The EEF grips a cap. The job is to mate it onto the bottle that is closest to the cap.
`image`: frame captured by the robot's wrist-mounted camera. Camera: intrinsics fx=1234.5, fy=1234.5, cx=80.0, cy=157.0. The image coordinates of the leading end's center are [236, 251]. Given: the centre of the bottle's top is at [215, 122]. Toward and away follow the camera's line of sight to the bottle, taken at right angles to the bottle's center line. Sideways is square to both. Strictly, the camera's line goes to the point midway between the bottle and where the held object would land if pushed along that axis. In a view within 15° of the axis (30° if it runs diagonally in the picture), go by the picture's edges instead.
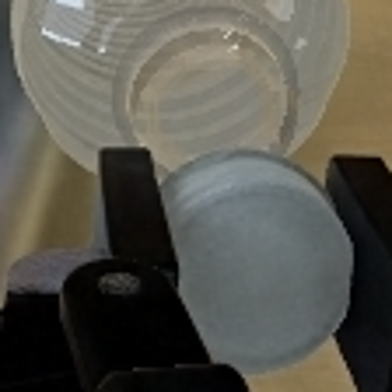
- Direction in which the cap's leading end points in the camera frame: [-0.05, -0.25, 0.97]
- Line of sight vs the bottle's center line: 23°
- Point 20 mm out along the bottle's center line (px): [236, 175]
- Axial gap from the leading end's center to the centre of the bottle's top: 28.4 mm
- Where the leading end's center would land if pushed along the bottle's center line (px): [207, 167]

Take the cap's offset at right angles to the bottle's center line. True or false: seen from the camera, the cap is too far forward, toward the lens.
False

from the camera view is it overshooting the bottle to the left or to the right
to the left

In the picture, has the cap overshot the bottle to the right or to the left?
It has overshot to the left.

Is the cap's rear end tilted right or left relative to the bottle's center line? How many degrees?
4° right

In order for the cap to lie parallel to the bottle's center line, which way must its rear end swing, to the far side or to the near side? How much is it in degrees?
8° to the far side
